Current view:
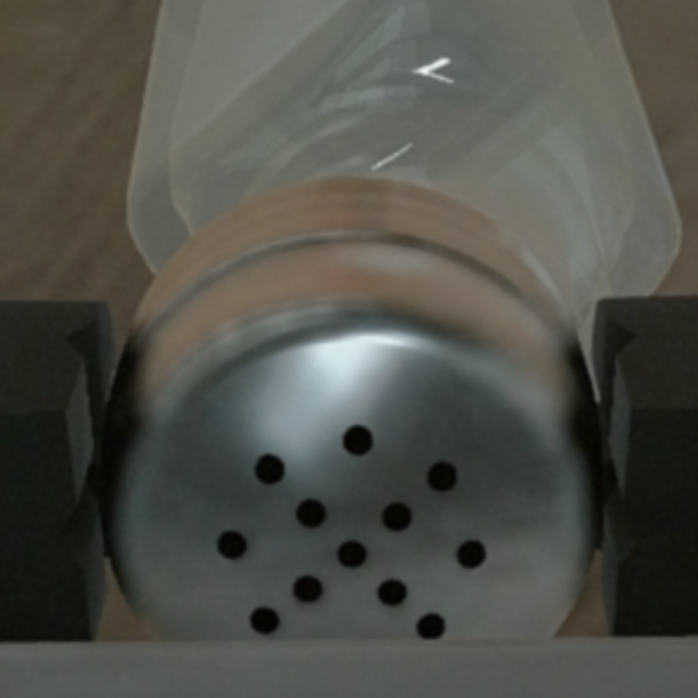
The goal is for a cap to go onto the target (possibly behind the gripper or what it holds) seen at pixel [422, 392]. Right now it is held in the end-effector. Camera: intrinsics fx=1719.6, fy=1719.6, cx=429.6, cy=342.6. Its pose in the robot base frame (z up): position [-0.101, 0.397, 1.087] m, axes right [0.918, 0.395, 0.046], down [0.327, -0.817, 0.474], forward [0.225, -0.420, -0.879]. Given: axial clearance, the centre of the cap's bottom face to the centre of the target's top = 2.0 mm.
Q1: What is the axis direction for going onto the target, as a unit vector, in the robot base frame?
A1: [0.00, 0.00, -1.00]
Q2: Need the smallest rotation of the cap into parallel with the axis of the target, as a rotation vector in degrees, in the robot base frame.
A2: [6, 3, 0]
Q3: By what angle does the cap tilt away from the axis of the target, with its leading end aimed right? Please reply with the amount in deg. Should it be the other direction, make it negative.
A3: 0
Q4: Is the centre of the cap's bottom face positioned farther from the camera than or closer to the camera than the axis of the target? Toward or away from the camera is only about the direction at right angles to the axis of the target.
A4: closer
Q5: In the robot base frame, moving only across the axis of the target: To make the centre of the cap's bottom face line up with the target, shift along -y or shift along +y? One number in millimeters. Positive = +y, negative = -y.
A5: 1
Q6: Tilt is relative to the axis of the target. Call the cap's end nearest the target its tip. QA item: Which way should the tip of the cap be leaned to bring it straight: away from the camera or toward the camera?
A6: The tip should be leaned 7° toward the camera.
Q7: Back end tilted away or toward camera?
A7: toward
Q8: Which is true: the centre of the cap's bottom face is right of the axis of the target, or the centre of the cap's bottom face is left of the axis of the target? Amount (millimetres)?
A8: left, 5 mm
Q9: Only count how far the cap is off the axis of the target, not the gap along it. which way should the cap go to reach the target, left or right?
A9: right
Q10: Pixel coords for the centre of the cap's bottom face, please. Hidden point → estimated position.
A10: (354, 401)
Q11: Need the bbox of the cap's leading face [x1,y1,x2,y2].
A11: [121, 177, 585, 604]
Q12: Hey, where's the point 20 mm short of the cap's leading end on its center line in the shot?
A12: (352, 534)
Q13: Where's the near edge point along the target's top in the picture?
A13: (414, 197)
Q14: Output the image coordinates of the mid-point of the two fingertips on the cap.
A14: (355, 379)
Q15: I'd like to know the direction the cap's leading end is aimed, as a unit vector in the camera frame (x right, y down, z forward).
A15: [-0.03, -0.37, 0.93]
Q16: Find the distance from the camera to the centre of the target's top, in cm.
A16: 12.3 cm
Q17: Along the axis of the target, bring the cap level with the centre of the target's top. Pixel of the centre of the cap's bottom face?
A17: (354, 386)
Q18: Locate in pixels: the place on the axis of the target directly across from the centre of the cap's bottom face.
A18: (423, 406)
